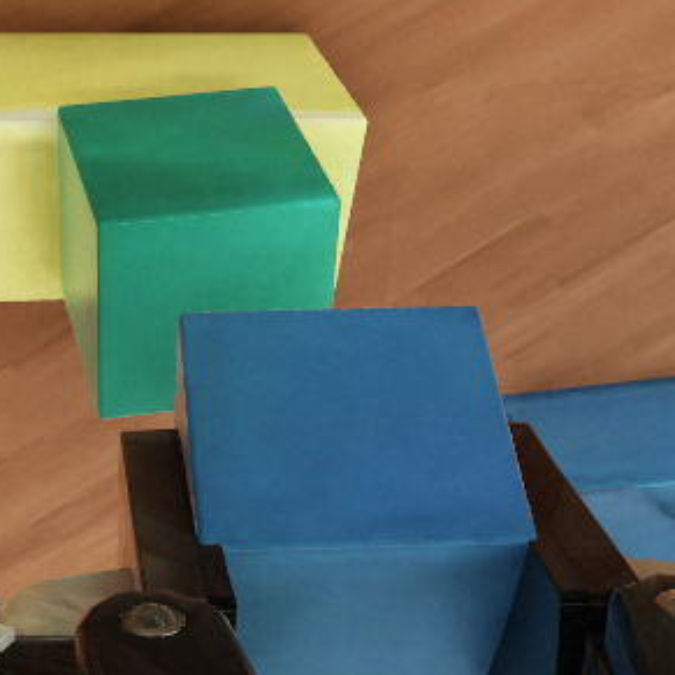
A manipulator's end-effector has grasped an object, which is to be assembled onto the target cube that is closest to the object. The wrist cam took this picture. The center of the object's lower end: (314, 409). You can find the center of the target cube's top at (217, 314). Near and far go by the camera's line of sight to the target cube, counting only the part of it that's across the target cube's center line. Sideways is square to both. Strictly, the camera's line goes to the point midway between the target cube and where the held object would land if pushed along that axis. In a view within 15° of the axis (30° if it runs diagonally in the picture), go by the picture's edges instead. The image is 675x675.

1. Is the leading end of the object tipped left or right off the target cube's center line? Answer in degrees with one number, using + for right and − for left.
+12

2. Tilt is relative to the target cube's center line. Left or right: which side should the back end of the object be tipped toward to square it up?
Right

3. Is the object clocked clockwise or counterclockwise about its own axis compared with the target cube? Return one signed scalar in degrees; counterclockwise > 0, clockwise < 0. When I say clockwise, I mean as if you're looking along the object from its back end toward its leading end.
+1

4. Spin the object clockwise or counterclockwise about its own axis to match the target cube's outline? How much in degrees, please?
clockwise, 1°

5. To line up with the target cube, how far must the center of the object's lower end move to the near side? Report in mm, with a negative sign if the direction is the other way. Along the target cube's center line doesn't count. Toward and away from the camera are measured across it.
-7.4

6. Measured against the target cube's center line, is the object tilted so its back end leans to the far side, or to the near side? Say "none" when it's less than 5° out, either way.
far side

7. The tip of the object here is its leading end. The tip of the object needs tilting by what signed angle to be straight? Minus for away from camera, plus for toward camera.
-7°

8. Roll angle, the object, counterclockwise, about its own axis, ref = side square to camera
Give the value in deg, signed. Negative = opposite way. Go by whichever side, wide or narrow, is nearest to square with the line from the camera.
-11

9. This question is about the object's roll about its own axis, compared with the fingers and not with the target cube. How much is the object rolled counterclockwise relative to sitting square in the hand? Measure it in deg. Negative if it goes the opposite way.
+1
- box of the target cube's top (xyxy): [96, 197, 345, 423]
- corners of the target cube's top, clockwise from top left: (96, 223), (345, 197), (327, 396), (97, 423)
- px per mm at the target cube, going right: 8.4
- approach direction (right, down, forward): [-0.16, -0.59, 0.79]
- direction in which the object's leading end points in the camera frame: [-0.02, -0.74, 0.67]
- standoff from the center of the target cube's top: 31.4 mm
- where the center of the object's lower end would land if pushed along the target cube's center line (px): (239, 249)
